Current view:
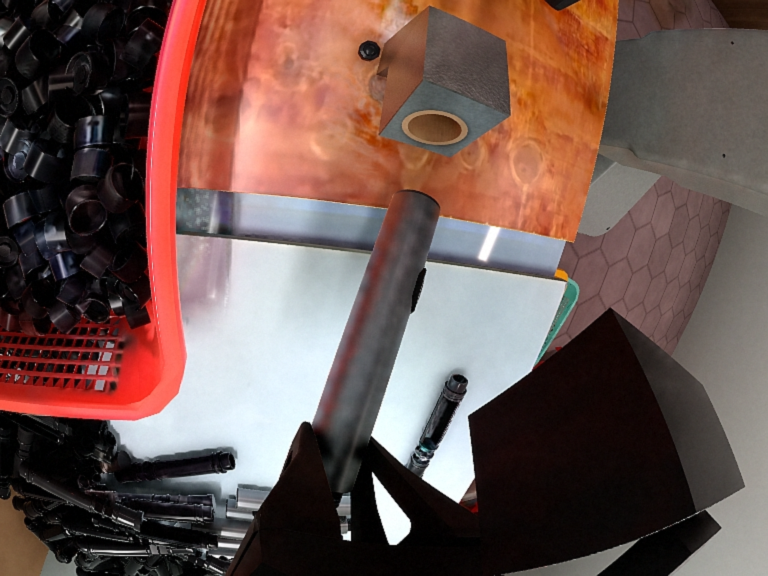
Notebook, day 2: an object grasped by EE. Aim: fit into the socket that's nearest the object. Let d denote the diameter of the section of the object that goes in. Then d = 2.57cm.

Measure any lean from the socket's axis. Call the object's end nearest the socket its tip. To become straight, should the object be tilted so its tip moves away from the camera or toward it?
It should be tilted so its tip moves toward the camera.
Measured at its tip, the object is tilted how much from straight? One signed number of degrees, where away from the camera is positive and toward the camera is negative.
+13°
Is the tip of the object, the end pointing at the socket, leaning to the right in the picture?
Yes
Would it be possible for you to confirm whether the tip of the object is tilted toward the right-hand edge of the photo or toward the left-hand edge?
It is tilted toward the right-hand edge.
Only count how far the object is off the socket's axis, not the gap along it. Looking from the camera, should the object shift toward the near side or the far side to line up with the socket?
Near side
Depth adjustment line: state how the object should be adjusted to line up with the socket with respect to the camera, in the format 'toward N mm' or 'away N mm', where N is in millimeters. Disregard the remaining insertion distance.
toward 15.8 mm
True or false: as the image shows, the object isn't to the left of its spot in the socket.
False
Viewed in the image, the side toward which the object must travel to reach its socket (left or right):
Right
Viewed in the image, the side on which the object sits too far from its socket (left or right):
Left
